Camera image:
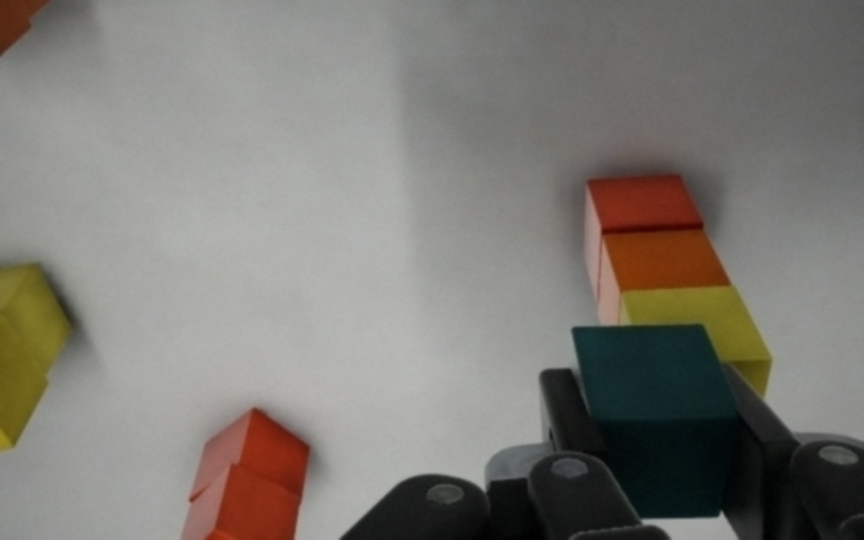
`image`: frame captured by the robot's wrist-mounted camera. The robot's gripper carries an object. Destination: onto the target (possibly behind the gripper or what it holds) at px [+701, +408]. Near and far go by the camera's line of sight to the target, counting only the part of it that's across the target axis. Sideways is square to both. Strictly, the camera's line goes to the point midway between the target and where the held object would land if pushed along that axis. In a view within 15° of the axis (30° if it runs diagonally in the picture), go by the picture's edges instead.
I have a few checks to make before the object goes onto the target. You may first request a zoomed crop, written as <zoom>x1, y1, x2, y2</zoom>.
<zoom>354, 30, 864, 540</zoom>
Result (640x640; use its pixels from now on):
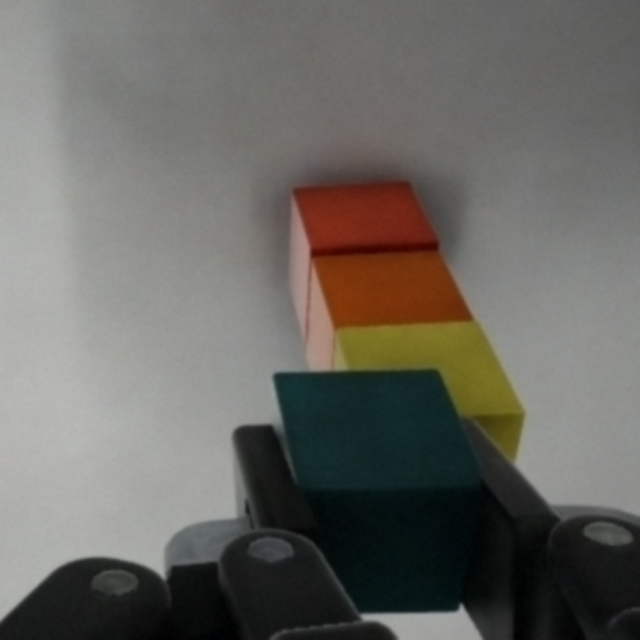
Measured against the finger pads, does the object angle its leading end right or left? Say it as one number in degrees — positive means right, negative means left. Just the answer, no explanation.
0.3
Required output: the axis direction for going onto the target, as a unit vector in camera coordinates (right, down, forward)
[0.00, -0.57, 0.82]
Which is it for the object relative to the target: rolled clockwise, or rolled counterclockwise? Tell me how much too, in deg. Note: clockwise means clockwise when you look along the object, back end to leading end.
2.2 degrees clockwise
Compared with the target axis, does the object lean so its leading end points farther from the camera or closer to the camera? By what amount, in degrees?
0.5 degrees farther
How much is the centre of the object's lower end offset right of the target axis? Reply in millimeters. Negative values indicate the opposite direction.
-11.3
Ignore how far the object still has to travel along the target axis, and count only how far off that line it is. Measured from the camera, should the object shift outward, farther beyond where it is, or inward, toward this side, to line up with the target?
Outward
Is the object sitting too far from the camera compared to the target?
No
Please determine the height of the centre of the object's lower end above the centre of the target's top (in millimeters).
2.2
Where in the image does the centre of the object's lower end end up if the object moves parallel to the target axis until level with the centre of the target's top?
(344, 423)
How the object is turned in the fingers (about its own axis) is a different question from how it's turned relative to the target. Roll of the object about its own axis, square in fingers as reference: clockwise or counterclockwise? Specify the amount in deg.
1.5 degrees clockwise
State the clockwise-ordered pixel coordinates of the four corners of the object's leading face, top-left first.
(271, 369), (439, 366), (415, 490), (261, 493)
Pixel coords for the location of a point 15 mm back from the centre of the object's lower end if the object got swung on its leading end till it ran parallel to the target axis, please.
(366, 501)
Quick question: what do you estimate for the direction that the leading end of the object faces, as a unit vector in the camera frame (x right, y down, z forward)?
[-0.01, -0.56, 0.83]
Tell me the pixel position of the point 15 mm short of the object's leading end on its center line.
(367, 500)
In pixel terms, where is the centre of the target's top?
(436, 475)
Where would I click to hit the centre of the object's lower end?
(346, 432)
